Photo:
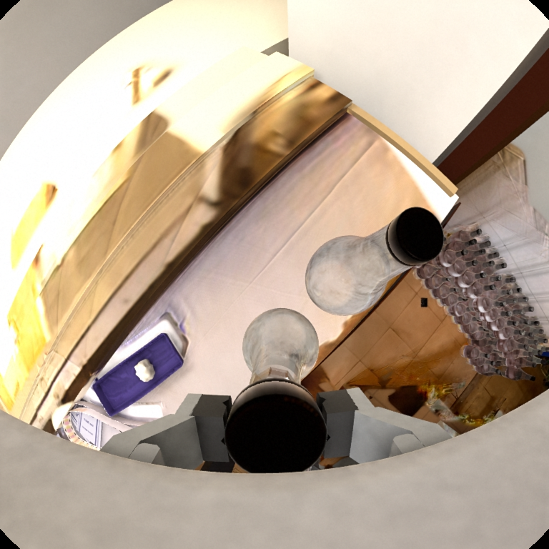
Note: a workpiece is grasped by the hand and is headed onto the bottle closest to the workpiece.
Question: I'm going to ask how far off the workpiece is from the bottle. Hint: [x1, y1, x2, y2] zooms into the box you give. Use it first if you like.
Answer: [180, 330, 340, 490]
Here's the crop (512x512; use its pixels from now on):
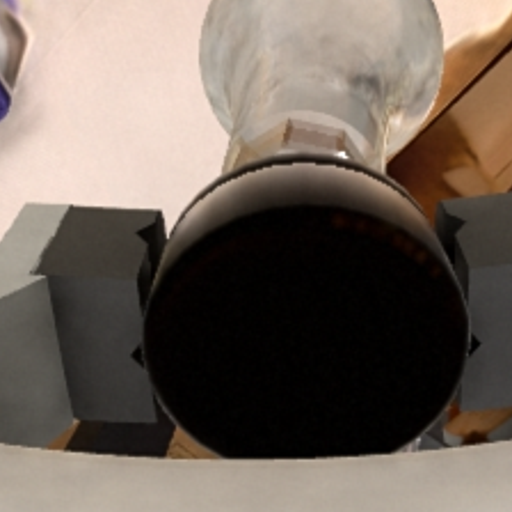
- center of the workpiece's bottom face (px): (302,279)
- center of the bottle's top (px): (297,213)
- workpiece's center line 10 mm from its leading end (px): (305,322)
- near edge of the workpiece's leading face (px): (322,151)
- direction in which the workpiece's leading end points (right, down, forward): [-0.02, 0.11, 0.99]
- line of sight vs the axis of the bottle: 21 deg
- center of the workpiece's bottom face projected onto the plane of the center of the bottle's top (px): (316,175)
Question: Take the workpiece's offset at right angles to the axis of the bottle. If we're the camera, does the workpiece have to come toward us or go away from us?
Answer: away from us
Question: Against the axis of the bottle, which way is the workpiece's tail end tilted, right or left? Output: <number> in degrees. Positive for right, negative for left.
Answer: 5
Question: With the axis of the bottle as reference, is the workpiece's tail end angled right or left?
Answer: right
